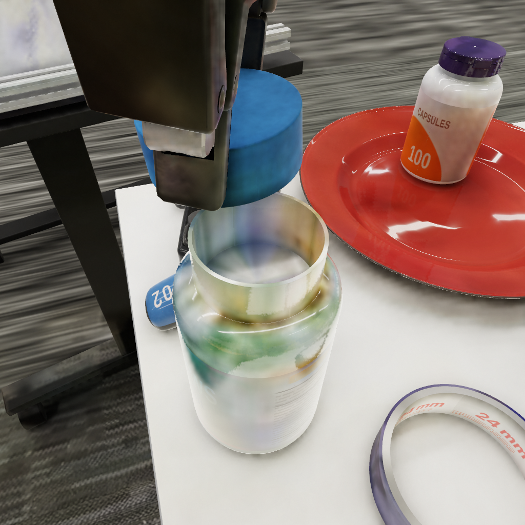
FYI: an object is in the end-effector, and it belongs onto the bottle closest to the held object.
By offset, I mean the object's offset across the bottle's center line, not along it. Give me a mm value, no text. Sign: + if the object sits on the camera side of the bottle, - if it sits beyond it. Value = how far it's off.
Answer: -27.4

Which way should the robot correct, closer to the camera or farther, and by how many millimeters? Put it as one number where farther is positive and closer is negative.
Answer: -27.4 mm

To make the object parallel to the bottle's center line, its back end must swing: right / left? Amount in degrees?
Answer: 5 degrees right

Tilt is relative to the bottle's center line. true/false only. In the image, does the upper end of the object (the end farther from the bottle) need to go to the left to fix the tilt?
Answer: false

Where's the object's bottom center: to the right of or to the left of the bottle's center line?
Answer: Left

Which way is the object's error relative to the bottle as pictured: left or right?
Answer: Left
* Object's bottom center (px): (225, 158)
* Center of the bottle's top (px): (258, 233)
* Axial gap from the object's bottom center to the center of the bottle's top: 14.6 mm
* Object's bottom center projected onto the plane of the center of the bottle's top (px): (227, 188)
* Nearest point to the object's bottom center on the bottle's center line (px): (258, 202)
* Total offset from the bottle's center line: 29.8 mm
